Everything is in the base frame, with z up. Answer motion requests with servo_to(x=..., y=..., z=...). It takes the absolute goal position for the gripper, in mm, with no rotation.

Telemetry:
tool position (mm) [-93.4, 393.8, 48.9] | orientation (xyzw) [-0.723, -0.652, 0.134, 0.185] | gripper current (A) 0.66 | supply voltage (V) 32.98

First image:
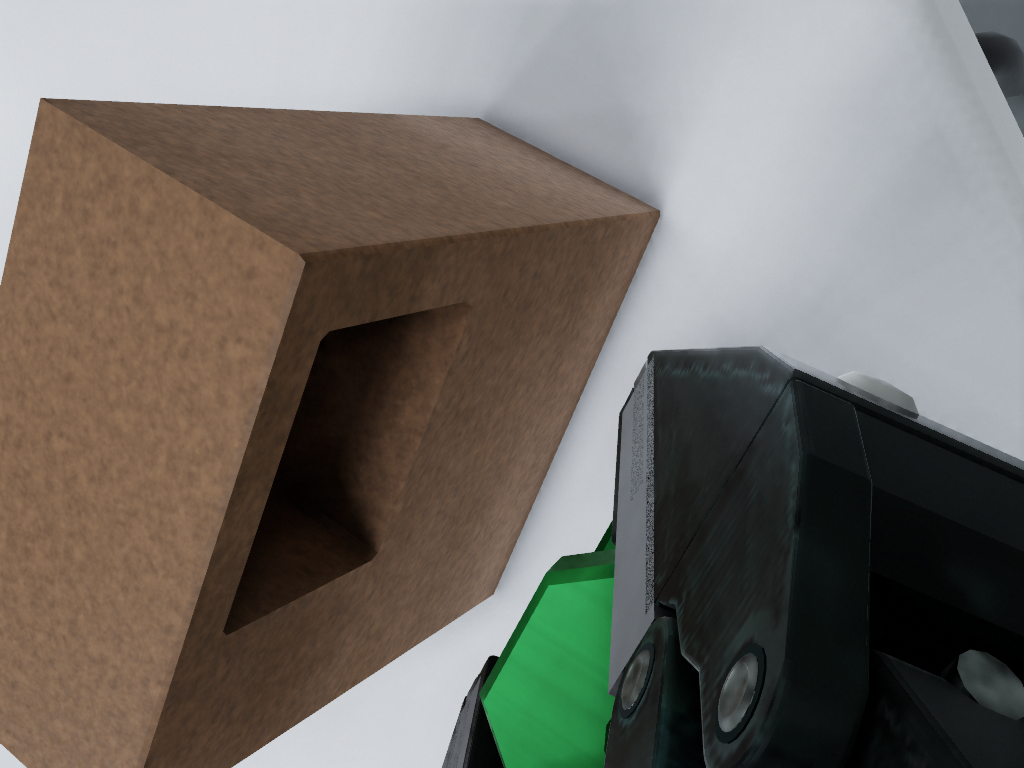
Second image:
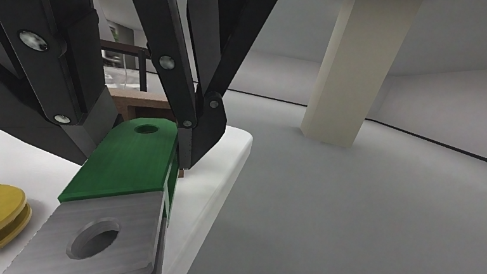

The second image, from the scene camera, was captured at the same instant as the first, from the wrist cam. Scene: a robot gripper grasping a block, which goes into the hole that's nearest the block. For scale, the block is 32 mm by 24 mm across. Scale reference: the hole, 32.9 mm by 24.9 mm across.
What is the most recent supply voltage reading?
32.98 V

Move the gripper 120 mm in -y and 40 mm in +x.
servo_to(x=-53.4, y=273.8, z=48.9)
